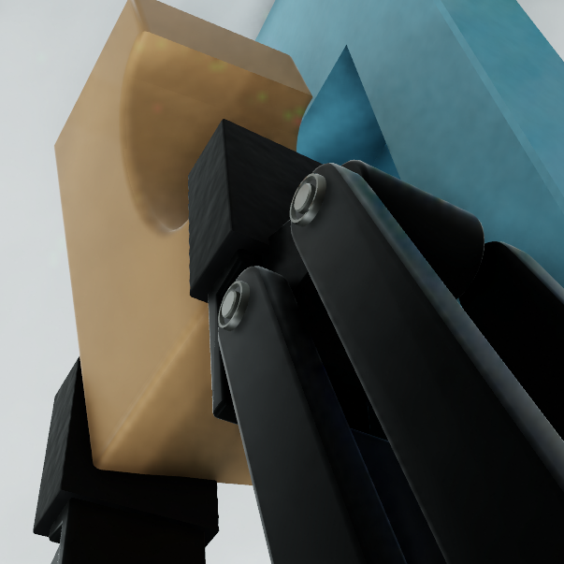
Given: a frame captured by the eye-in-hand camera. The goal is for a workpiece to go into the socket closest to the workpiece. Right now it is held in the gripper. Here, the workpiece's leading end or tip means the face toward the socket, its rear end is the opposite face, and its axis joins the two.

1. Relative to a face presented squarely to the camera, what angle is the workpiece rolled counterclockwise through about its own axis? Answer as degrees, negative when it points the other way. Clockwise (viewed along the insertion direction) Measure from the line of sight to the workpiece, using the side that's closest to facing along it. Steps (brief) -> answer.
Across its leading end, its midline runs from (248, 315) to (355, 169)
Square to the camera, that would run from (272, 346) to (325, 147)
So it's rolled about 35° clockwise
=> -35
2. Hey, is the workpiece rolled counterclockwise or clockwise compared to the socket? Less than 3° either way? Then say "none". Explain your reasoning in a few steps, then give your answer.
Across its leading end, its midline runs from (248, 315) to (355, 169)
Matched to the socket, that would run from (247, 312) to (357, 172)
So it's rolled about 2° counterclockwise
=> none
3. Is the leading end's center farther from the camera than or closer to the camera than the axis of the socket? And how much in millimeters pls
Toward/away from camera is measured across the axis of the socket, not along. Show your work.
Leading end at (299, 246), socket at (337, 226)
Gap along the axis ≈ 6.9 mm
Pushed straight in, it lands at (341, 258)
Its miss has a component of 11.6 px closer to the camera
Scale that way ≈ 3.08 px/mm
Offset = 11.6 / 3.08 = 3.8 mm
=> Closer, 3.8 mm
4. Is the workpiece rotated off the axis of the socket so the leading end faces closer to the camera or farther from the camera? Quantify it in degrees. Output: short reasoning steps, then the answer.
If it were straight, the workpiece would be seen about 66° from end-on
It's seen about 57° from end-on
Its rear end leans 66 - 57 = 9° closer to the camera, so its leading end points farther from the camera
=> Farther, 9°
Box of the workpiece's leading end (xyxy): [208, 57, 446, 489]
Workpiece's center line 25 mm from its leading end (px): (139, 203)
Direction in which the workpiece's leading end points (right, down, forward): [0.82, 0.24, 0.52]
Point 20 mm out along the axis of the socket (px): (215, 191)
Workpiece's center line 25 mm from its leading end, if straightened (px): (130, 201)
